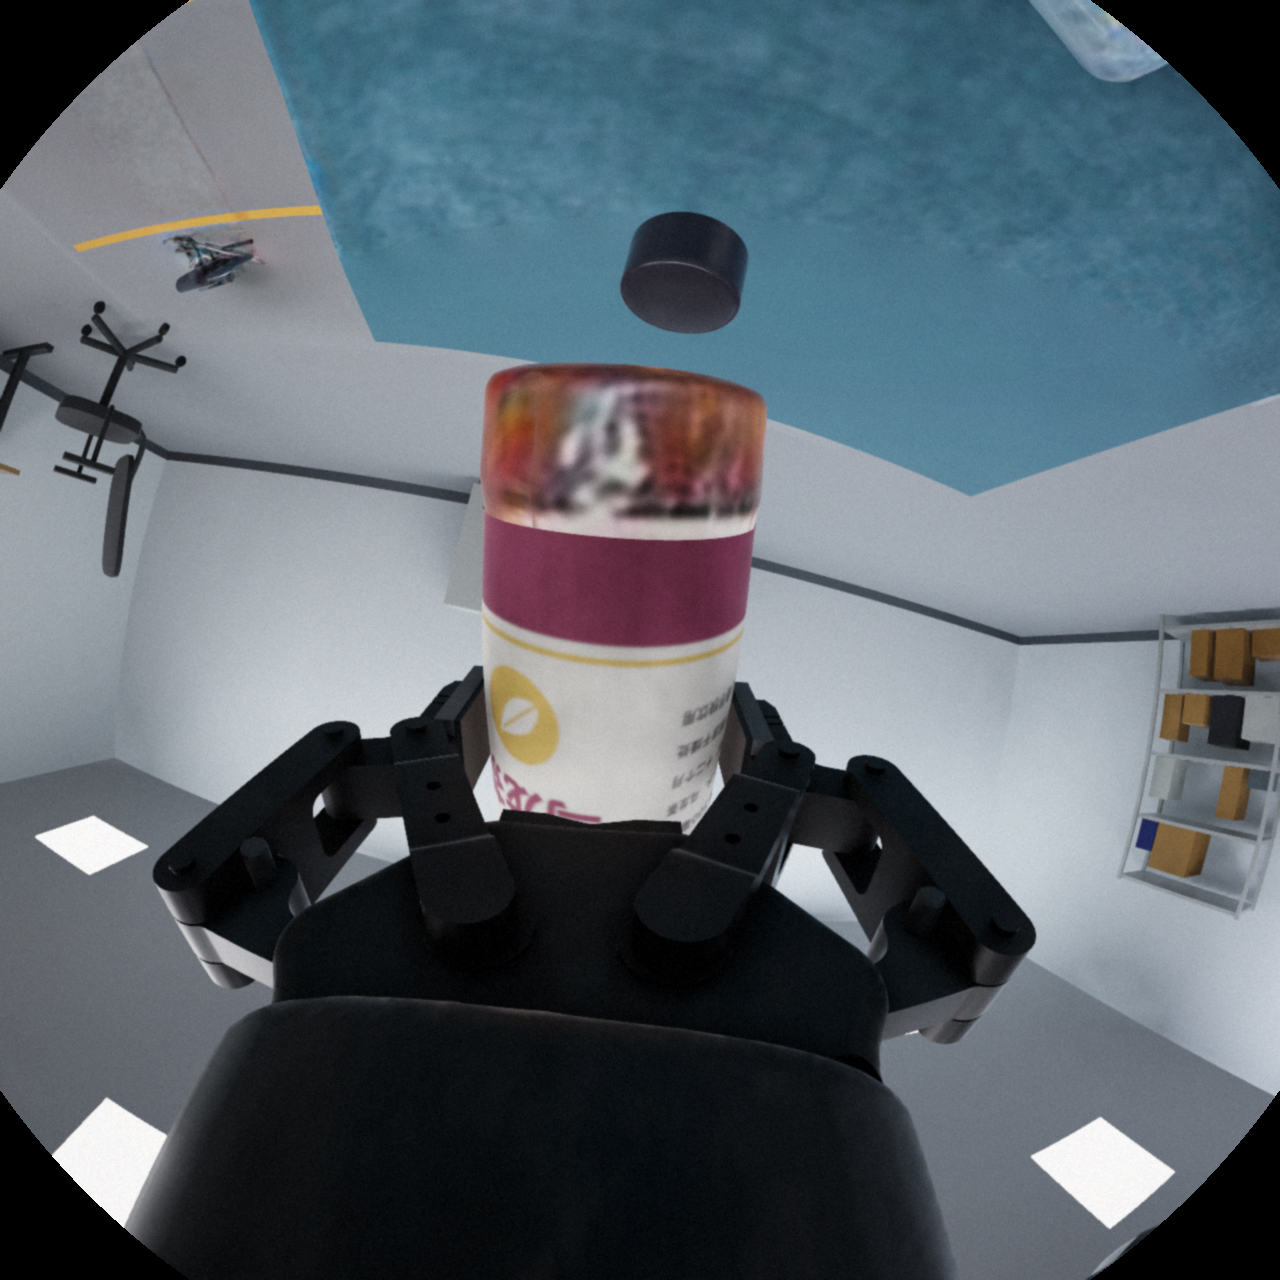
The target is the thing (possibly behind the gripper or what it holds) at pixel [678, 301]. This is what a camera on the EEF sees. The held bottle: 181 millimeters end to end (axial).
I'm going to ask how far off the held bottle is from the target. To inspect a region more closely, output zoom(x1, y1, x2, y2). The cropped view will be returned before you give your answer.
zoom(240, 140, 880, 780)
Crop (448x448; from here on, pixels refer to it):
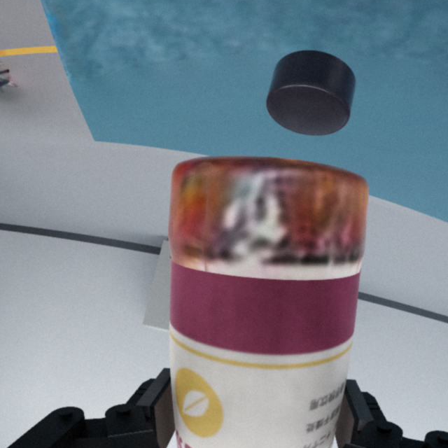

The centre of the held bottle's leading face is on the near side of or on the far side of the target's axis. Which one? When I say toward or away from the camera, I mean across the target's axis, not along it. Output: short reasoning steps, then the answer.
Leading end at (271, 163), target at (306, 113)
Gap along the axis ≈ 25.8 mm
Pushed straight on, it lands at (286, 105)
Its miss has a component of 2.7 px to the near side
Scale that way ≈ 1.7 px/mm
Offset = 2.7 / 1.7 = 1.6 mm
Final answer: Near side

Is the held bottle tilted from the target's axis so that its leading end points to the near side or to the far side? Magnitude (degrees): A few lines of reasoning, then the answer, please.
If it were straight, the held bottle would be seen about 59° from end-on
It's seen about 86° from end-on
Its rear end leans 86 - 59 = 27° to the far side, so its leading end points to the near side
Final answer: Near side, 27°

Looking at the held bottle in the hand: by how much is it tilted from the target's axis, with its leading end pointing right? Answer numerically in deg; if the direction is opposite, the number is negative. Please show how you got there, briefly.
Leading end at (271, 163)
50 mm back along its center line: (260, 309)
If it were straight, that would be at (235, 312)
The difference has a component of 23.6 px right
At about 3.14 px/mm, that's 23.6 / 3.14 = 7.5 mm
Its rear end leans asin(7.5 / 50) = 9° that way, so its leading end points left
Final answer: -9
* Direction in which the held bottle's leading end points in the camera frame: [0.08, -0.91, -0.40]
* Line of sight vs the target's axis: 51°
